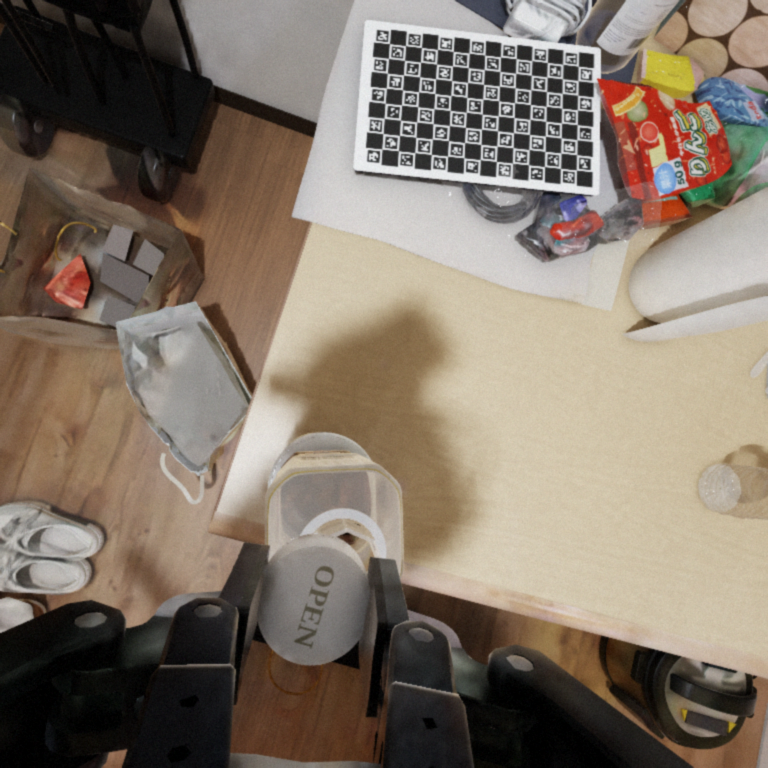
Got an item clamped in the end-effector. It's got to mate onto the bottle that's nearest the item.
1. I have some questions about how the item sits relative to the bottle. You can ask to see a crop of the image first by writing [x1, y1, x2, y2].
[210, 470, 440, 700]
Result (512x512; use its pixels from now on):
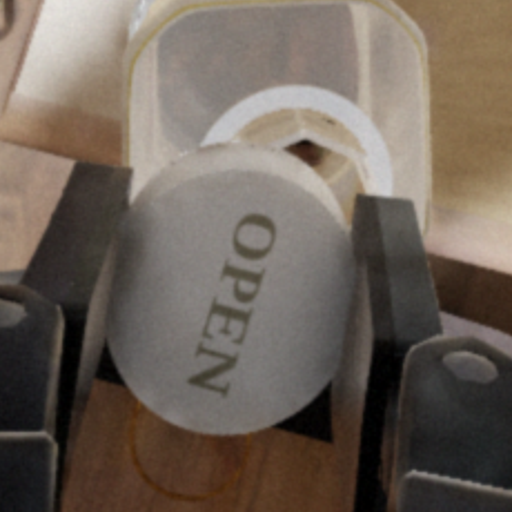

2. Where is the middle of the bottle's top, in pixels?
x=301, y=220

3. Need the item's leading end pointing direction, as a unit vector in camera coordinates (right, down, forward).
[-0.13, 0.15, 0.98]

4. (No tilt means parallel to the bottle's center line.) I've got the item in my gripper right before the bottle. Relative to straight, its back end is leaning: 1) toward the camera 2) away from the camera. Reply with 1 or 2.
1

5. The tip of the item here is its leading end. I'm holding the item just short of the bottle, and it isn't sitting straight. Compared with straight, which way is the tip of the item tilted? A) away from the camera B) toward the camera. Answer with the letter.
A

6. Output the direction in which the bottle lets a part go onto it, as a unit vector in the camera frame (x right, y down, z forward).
[-0.15, 0.09, 0.98]

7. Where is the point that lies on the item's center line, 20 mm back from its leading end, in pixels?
x=232, y=301

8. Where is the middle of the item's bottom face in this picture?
x=232, y=260

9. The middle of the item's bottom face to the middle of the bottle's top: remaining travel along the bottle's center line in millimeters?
11.5 mm

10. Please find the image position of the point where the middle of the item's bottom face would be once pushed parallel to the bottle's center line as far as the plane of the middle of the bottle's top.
x=231, y=235

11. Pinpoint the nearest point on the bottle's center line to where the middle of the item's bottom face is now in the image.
x=307, y=243

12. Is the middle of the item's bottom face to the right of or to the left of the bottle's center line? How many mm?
Left, 10.2 mm

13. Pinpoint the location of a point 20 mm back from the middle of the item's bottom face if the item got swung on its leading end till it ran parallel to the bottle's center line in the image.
x=235, y=312
